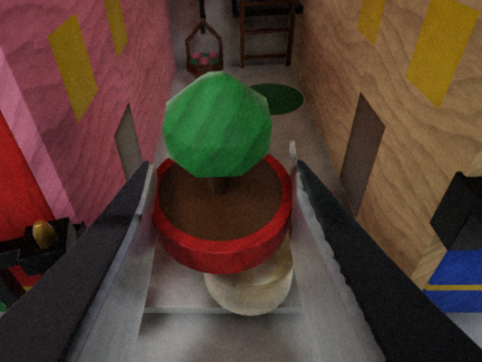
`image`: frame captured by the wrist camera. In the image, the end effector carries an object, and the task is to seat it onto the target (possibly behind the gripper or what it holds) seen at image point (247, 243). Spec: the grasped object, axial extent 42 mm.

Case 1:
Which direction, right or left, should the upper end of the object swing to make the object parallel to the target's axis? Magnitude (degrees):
1 deg left
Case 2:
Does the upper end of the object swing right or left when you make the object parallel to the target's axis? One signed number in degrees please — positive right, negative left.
-1
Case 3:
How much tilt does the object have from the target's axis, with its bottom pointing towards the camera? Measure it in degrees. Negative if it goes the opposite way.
-6
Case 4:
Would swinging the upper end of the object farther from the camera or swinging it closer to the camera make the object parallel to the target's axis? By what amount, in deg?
6 deg farther
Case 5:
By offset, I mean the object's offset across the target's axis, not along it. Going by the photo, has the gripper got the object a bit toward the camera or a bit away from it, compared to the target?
A bit toward the camera, 3.0 mm.
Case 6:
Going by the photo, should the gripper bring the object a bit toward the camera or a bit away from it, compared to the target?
A bit away from the camera, 3.0 mm.
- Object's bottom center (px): [220, 210]
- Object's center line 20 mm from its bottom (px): [218, 159]
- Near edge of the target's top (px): [249, 286]
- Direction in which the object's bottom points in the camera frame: [0.06, 0.72, 0.69]
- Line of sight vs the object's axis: 37 deg
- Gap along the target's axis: 18.5 mm
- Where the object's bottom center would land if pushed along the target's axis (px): [222, 250]
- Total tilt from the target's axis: 6 deg
